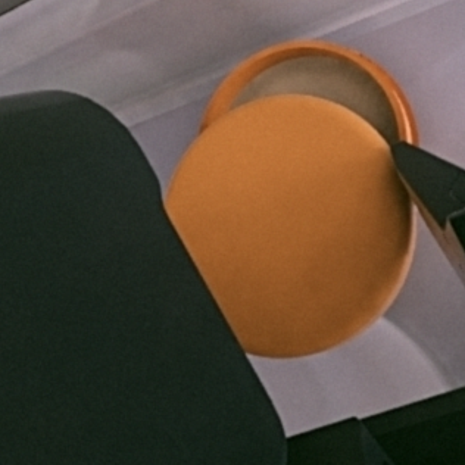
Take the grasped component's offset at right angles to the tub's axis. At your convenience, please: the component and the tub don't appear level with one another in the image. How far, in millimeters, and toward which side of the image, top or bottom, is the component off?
Toward the bottom, 22.8 mm
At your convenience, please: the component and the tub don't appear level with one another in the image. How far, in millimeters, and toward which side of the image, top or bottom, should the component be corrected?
Toward the top, 22.8 mm
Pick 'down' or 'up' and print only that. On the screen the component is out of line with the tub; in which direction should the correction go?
up
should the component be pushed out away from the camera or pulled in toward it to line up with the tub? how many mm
pushed out away from the camera, 5.8 mm
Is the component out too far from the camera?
No
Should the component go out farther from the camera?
Yes
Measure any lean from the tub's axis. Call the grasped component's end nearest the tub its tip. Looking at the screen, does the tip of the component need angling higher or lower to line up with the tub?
Higher
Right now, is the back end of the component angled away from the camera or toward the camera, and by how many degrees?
Away from the camera, 3.3 degrees
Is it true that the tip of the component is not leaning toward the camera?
No
